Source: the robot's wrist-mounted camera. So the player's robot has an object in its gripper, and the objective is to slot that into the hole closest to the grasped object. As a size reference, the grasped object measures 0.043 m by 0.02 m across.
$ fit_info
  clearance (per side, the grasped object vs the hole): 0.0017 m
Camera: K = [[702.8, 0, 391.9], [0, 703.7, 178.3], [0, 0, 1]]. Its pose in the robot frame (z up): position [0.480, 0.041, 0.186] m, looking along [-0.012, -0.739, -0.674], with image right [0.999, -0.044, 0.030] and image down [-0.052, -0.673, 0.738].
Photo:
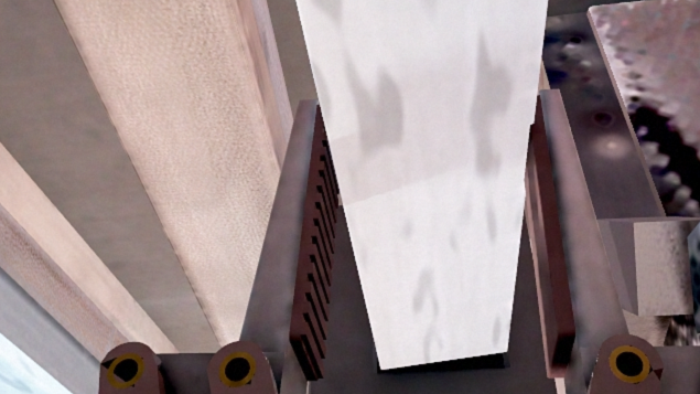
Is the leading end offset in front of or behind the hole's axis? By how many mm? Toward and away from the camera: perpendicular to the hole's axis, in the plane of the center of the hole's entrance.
0.1 mm in front

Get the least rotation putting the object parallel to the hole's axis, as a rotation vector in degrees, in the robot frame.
[-4, 0, -1]

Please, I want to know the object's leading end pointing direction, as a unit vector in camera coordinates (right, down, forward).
[0.08, 0.61, 0.79]

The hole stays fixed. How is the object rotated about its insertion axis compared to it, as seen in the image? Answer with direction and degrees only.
counterclockwise 6 degrees

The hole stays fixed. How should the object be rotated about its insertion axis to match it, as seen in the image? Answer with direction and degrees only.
clockwise 6 degrees

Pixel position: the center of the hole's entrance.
(439, 339)

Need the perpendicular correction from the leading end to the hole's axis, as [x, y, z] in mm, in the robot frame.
[-0.2, 0.0, -0.1]

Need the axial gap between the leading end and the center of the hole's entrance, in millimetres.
3.9

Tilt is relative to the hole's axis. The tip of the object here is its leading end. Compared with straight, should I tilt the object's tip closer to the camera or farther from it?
Closer to the camera.

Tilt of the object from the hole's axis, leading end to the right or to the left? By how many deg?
1 deg right

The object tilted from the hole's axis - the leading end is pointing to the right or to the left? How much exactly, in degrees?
1 deg right

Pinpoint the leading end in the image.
(439, 334)

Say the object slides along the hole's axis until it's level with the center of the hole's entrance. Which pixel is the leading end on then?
(439, 339)
